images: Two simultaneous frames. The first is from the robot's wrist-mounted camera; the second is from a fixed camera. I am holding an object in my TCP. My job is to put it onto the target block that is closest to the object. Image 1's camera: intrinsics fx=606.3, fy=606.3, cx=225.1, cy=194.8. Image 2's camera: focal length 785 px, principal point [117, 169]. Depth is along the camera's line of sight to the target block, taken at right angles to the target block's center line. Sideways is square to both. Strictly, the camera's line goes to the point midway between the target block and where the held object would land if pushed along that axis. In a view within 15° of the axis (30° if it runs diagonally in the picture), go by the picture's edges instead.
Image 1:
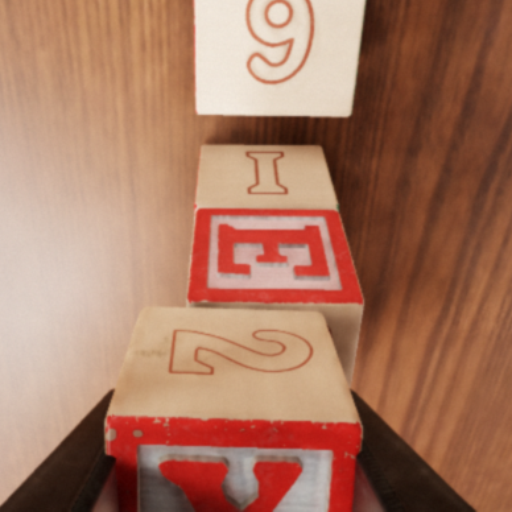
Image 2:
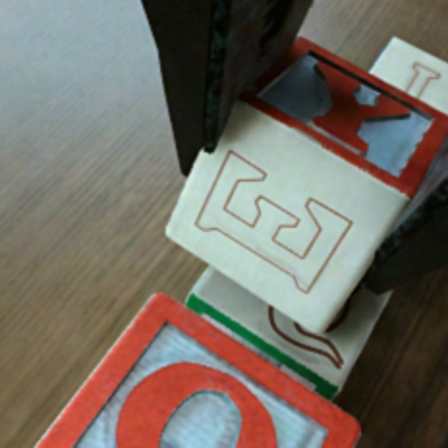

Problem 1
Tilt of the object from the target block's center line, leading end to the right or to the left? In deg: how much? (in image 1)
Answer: Left, 1 degree
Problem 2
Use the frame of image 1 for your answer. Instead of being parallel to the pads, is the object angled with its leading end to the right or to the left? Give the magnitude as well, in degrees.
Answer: 0 degrees
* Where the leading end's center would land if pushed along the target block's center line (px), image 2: [265, 255]
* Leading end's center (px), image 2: [272, 241]
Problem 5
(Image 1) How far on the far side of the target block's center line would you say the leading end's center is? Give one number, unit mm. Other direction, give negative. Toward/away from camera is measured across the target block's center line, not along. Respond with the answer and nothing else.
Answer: 0
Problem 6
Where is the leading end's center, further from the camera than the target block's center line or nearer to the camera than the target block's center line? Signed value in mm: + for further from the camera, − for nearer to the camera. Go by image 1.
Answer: 0
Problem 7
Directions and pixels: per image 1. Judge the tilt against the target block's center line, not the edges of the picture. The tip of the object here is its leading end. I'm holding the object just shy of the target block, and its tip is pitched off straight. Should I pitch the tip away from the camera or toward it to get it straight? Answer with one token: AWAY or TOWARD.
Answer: TOWARD
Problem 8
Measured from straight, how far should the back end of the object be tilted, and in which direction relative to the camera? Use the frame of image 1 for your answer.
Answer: 16°, away from the camera
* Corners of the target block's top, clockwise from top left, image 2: [267, 183], [407, 264], [341, 391], [188, 292]
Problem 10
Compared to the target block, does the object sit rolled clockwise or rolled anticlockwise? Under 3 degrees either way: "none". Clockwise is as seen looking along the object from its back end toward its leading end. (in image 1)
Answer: none
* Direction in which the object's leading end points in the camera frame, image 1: [0.00, -0.25, 0.97]
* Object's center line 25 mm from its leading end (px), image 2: [334, 130]
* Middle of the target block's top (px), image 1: [271, 368]
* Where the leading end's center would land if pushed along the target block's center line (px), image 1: [229, 368]
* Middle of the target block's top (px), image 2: [301, 277]
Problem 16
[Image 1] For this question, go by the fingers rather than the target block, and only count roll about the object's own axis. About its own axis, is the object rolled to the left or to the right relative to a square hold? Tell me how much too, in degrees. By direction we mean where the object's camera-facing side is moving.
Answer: Right, 1 degree
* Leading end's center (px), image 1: [229, 389]
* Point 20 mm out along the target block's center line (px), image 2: [339, 214]
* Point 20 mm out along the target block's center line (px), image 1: [279, 471]
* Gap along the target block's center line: 5 mm
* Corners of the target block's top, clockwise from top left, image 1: [185, 300], [366, 303], [346, 427], [189, 425]
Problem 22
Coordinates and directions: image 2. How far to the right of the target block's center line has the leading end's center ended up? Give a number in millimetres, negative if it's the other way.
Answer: -7
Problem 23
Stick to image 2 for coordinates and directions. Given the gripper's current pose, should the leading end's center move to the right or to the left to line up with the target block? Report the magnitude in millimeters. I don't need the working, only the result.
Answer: Right, 7 mm
